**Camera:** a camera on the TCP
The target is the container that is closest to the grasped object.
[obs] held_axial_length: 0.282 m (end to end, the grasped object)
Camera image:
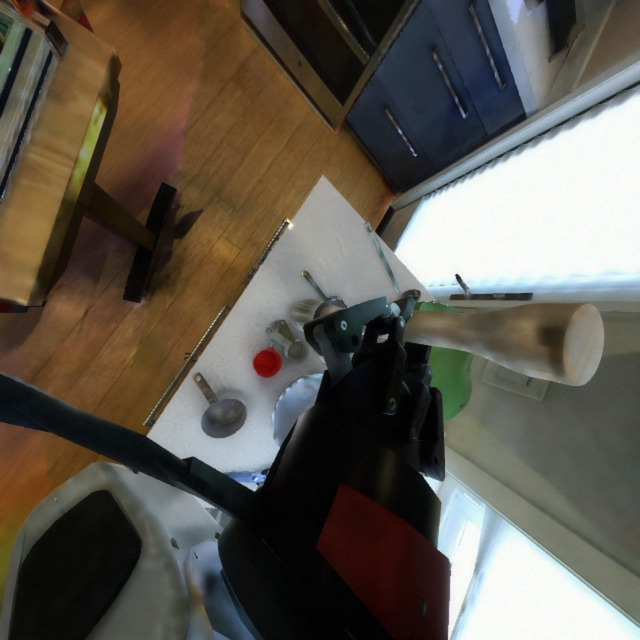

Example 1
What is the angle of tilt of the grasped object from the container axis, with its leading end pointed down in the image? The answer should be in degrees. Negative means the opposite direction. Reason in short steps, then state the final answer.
Leading end at [330, 316]
50 mm back along its center line: [343, 318]
If it were straight, that would be at [345, 319]
The difference has a component of 0.6 px up in the image
At about 0.64 px/mm, that's 0.6 / 0.64 = 0.9 mm
Its rear end leans asin(0.9 / 50) = 1° that way, so its leading end points down in the image
Final answer: 1
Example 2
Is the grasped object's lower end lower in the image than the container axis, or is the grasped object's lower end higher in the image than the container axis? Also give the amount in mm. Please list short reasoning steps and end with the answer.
Leading end at [330, 316], container at [332, 320]
Gap along the axis ≈ 4.2 mm
Pushed straight in, it lands at [329, 316]
Its miss has a component of 3.6 px up in the image
Scale that way ≈ 0.54 px/mm
Offset = 3.6 / 0.54 = 6.7 mm
Final answer: 6.7 mm higher
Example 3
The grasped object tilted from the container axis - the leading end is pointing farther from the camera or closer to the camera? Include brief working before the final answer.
Leading end at [330, 316]
50 mm back along its center line: [343, 318]
If it were straight, that would be at [345, 319]
The difference has a component of 2.7 px closer to the camera
At about 0.54 px/mm, that's 2.7 / 0.54 = 5.0 mm
Its rear end leans asin(5.0 / 50) = 6° that way, so its leading end points farther from the camera
Final answer: Farther
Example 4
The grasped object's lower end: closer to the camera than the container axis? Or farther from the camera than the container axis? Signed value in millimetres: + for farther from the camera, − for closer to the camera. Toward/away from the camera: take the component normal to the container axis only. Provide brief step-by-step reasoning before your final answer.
Leading end at [330, 316], container at [332, 320]
Gap along the axis ≈ 4.2 mm
Pushed straight in, it lands at [329, 316]
Its miss has a component of 4.0 px closer to the camera
Scale that way ≈ 0.48 px/mm
Offset = 4.0 / 0.48 = 8.3 mm
Final answer: -8.3
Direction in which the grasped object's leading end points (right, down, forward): [-0.34, -0.06, 0.94]
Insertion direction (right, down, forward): [-0.42, -0.10, 0.90]
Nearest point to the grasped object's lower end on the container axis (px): [334, 321]
